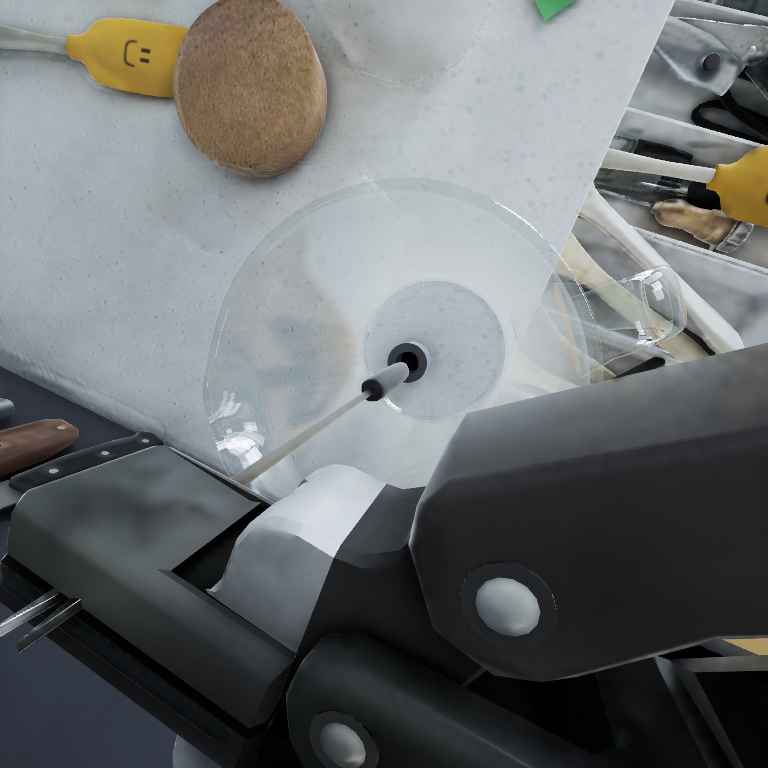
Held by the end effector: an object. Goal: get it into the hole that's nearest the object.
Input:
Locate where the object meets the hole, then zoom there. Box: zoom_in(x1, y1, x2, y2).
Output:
zoom_in(370, 310, 470, 410)
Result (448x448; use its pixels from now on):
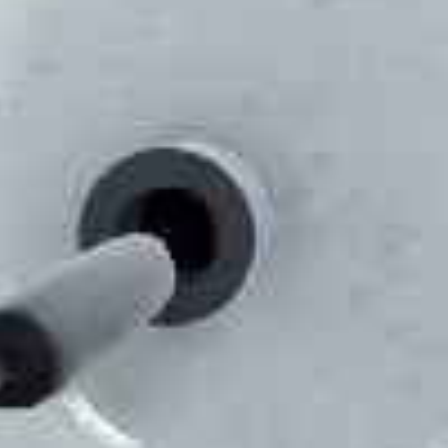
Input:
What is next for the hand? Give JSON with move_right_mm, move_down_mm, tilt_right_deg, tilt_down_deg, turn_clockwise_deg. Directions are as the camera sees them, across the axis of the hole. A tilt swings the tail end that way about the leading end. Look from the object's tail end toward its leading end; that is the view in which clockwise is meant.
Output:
{"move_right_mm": 0.4, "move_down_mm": -2.8, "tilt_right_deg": 1, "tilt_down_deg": -1, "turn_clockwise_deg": 0}
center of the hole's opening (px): (165,237)
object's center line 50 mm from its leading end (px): (65,322)
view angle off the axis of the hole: 9 degrees
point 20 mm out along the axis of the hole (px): (147,249)
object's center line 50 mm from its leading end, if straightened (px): (71,318)
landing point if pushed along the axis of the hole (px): (162,255)
